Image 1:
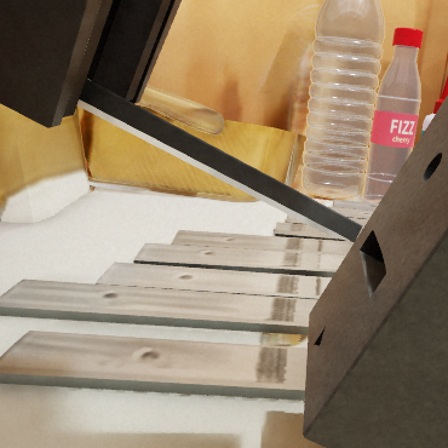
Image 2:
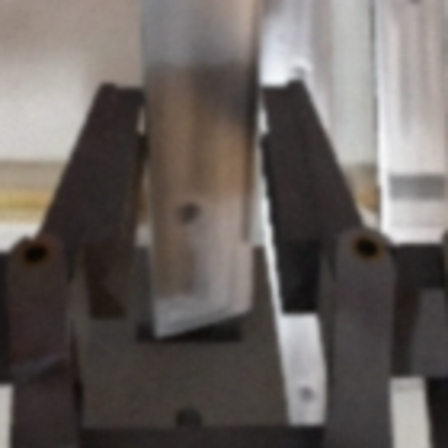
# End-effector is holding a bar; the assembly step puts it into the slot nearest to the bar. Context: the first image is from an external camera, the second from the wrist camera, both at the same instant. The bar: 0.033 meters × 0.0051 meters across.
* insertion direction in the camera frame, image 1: [0.86, 0.46, 0.22]

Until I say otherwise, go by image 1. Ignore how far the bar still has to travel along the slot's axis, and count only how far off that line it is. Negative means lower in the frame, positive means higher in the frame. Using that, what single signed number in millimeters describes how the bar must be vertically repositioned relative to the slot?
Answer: -3.2 mm

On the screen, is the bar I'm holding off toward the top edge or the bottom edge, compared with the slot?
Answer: top
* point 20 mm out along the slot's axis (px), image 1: (308, 223)
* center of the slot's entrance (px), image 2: (188, 332)

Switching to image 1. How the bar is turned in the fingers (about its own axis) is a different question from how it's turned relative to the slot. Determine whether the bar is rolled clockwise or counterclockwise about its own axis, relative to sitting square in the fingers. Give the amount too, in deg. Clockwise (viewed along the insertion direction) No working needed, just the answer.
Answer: 18° counterclockwise

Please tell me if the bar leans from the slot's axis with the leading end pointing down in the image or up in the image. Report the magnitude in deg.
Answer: 2° up

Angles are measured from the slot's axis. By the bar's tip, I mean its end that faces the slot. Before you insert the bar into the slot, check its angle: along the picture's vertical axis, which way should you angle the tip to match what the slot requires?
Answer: Down
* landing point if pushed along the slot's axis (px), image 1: (374, 247)

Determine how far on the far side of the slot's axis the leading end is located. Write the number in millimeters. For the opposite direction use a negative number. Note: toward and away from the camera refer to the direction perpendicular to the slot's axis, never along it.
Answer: +3.8

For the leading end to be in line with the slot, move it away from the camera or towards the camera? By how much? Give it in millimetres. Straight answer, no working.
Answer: 3.8 mm towards
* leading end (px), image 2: (202, 318)
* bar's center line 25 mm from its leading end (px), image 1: (263, 187)
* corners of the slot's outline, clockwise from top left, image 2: (136, 321), (240, 321), (242, 343), (134, 343)

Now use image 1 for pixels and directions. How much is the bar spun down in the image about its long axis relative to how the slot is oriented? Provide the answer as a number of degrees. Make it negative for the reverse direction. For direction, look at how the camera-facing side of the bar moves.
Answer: -17
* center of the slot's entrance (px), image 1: (371, 259)
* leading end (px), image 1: (345, 230)

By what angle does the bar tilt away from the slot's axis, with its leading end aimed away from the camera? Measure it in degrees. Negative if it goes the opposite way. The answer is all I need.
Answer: +1
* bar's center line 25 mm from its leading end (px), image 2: (202, 261)
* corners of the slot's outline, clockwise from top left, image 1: (373, 228), (388, 271), (369, 298), (359, 250)
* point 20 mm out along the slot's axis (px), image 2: (189, 290)
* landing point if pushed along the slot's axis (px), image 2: (201, 338)
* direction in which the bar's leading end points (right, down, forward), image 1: [0.87, 0.43, 0.23]

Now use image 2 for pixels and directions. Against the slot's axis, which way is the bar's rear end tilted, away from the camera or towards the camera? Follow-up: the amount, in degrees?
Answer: 1° away

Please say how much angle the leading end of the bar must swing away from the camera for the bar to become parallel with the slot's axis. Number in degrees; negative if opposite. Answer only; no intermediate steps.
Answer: +1
